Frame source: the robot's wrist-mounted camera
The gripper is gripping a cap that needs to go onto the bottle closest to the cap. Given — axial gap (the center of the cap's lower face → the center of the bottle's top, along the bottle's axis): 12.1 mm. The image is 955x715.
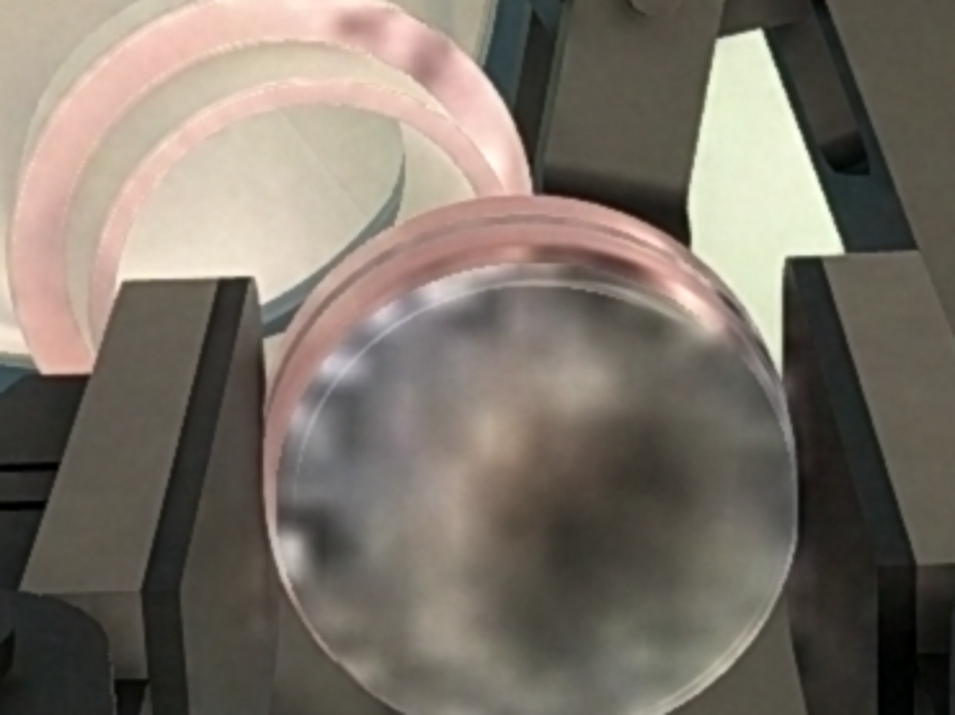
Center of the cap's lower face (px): (523, 445)
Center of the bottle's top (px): (308, 289)
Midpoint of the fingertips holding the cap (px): (526, 489)
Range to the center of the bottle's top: 16.9 cm
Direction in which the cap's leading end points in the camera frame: [0.03, -0.28, 0.96]
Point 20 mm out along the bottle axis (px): (393, 434)
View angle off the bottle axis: 25°
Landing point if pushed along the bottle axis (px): (464, 358)
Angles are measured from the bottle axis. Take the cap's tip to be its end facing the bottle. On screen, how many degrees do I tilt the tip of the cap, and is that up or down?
3°, up
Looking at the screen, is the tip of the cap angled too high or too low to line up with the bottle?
Too low
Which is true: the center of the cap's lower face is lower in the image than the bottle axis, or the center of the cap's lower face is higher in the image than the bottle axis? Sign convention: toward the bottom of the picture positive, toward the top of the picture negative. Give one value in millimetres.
5.2
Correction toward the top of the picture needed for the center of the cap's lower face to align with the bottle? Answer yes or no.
Yes
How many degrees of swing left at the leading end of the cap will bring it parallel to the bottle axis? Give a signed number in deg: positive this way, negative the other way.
16
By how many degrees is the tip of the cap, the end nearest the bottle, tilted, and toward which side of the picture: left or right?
16° to the right
